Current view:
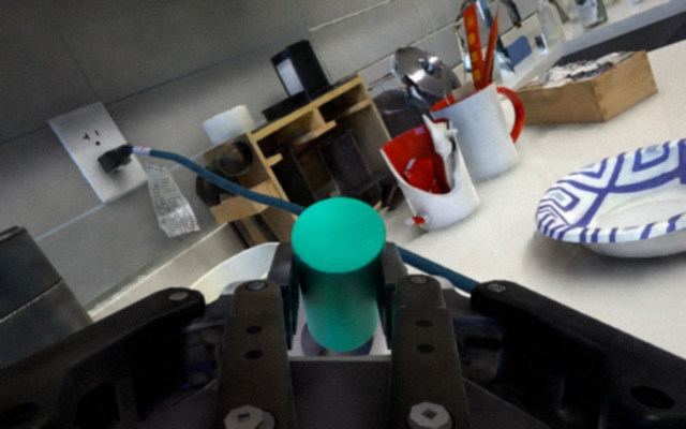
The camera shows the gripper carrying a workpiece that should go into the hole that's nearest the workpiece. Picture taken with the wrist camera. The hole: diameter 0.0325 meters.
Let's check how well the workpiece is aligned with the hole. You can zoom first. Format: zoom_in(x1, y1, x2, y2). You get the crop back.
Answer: zoom_in(220, 169, 480, 429)
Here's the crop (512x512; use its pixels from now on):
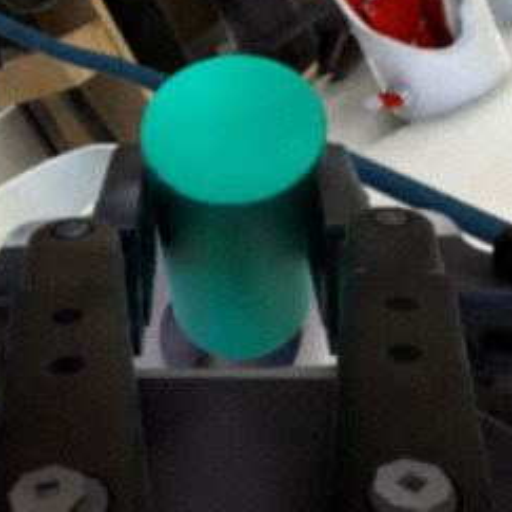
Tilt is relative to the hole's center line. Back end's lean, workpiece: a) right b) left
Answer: a
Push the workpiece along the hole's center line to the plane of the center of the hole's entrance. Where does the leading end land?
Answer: (250, 318)
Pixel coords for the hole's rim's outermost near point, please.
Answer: (254, 397)
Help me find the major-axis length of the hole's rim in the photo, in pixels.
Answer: 147 px
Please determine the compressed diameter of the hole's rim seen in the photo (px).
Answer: 135 px
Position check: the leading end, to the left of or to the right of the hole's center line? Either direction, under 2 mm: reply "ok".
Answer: Right
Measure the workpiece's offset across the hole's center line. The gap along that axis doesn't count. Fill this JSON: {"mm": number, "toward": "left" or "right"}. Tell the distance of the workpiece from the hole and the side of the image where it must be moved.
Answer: {"mm": 5.1, "toward": "left"}
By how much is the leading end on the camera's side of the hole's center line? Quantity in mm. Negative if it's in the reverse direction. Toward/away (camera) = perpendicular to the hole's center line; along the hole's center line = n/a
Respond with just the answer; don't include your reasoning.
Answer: -0.6
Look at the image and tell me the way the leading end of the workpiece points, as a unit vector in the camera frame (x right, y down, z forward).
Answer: [0.03, 0.62, 0.78]
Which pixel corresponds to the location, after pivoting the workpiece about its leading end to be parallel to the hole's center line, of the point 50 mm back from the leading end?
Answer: (200, 169)
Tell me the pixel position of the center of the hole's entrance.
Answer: (230, 329)
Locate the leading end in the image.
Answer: (241, 292)
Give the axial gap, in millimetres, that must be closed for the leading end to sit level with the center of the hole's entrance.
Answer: 14.2 mm
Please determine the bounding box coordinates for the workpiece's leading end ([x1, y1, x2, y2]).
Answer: [171, 230, 312, 360]
